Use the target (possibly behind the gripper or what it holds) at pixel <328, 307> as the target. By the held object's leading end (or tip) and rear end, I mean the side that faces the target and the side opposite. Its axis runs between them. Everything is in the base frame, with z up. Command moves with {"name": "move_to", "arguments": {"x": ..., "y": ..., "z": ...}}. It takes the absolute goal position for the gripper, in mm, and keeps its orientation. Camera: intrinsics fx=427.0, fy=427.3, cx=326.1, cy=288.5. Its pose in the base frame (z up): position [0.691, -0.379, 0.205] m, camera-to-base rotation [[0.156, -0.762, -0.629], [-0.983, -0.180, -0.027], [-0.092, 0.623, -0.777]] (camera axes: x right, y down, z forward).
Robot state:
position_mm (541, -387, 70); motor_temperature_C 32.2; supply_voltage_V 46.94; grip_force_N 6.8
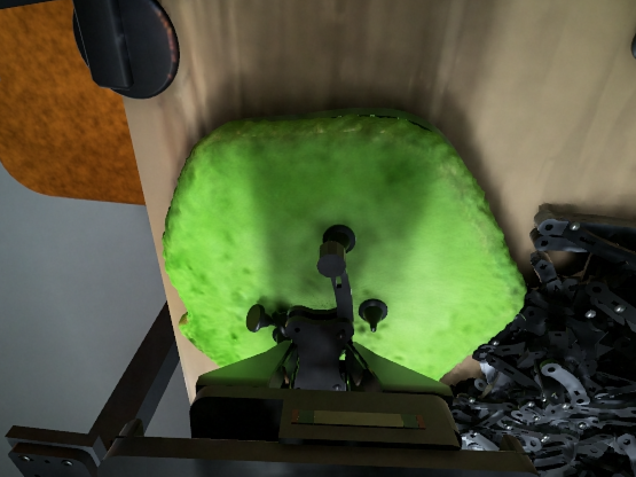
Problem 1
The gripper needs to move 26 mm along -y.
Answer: {"name": "move_to", "arguments": {"x": 541, "y": -413, "z": 70}}
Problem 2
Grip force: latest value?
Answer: 6.8 N
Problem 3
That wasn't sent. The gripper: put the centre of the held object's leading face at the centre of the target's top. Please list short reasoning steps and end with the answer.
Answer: Now at (541, -387, 70)
Move by (-8, -2, -37)
x: 541 - 8 = 533
y: -387 - 2 = -389
z: 70 - 37 = 33
Answer: {"name": "move_to", "arguments": {"x": 533, "y": -389, "z": 33}}
